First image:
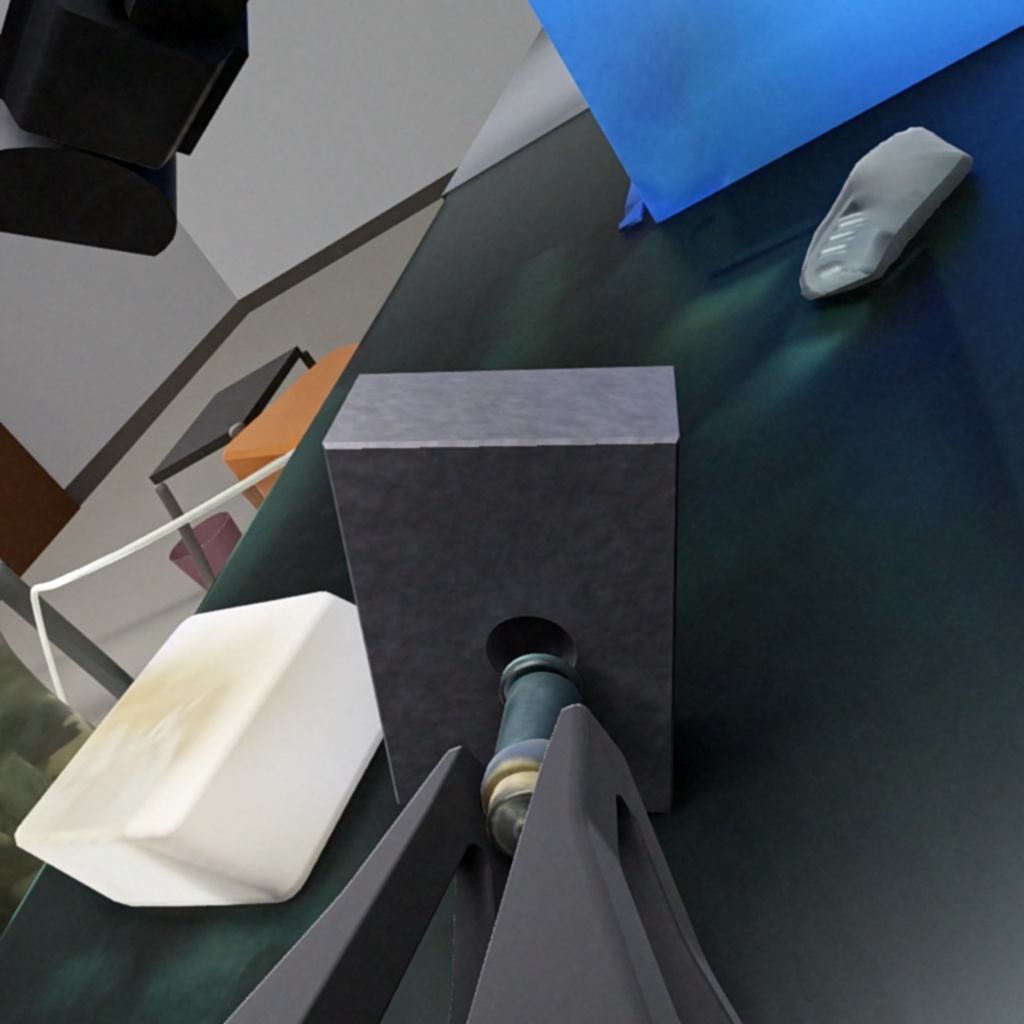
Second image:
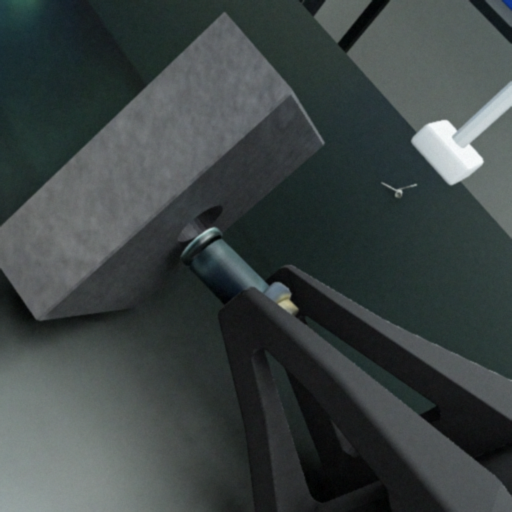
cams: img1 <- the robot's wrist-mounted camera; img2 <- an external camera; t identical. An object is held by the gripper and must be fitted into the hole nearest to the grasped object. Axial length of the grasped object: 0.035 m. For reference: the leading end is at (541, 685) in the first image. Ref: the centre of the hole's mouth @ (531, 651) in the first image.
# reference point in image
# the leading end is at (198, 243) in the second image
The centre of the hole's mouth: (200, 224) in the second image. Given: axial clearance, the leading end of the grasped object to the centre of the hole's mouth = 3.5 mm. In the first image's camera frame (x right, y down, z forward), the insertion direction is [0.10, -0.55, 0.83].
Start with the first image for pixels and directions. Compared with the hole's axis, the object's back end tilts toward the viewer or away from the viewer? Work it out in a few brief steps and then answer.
If it were straight, the object would be seen about 44° from end-on
It's seen about 39° from end-on
Its back end leans 44 - 39 = 5° toward the viewer, so its leading end points away from the viewer
Final answer: toward

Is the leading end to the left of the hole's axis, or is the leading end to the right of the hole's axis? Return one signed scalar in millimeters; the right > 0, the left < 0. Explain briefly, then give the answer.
Leading end at (541, 685), hole at (531, 651)
Gap along the axis ≈ 3.5 mm
Pushed straight in, it lands at (543, 671)
Its miss has a component of 13.9 px to the right
Scale that way ≈ 5.62 px/mm
Offset = 13.9 / 5.62 = 2.5 mm
Final answer: 2.5

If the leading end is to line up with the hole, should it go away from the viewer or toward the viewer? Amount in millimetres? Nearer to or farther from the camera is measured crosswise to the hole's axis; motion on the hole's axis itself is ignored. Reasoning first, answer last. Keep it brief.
The first image: leading end at (541, 685), hole at (531, 651)
The second image: leading end at (198, 243), hole at (200, 224)
Let g be the gap along the axis, d the offset away from the first image's camera, and s the offset to the right in the first image
s ≈ 2.5 mm
In the first image it looks 5.5 mm out along the axis: 0.67 g + 0.75 d - 0.01 s = 5.5
In the second image it looks 4.1 mm out along the axis: 0.96 g + 0.02 d + 0.28 s = 4.1
Solving: g = 3.5 mm, d = 4.3 mm
Final answer: 4.3 mm toward

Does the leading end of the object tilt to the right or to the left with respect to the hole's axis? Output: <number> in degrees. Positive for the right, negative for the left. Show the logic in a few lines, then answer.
Leading end at (541, 685)
20 mm back along its center line: (532, 765)
If it were straight, that would be at (531, 772)
The difference has a component of 0.1 px to the left
At about 6.31 px/mm, that's 0.1 / 6.31 = 0.0 mm
Its back end leans asin(0.0 / 20) = 0° that way
Final answer: 0
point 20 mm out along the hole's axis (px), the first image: (520, 735)
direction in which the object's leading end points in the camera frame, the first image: [0.10, -0.48, 0.87]
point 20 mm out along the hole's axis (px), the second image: (242, 277)
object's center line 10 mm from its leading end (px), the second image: (221, 268)
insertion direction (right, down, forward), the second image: [-0.61, -0.77, 0.18]
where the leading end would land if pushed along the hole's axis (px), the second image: (191, 234)

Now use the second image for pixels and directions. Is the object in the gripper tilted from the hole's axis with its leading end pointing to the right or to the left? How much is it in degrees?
5° left

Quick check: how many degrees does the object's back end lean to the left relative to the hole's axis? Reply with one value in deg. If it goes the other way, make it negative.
-5
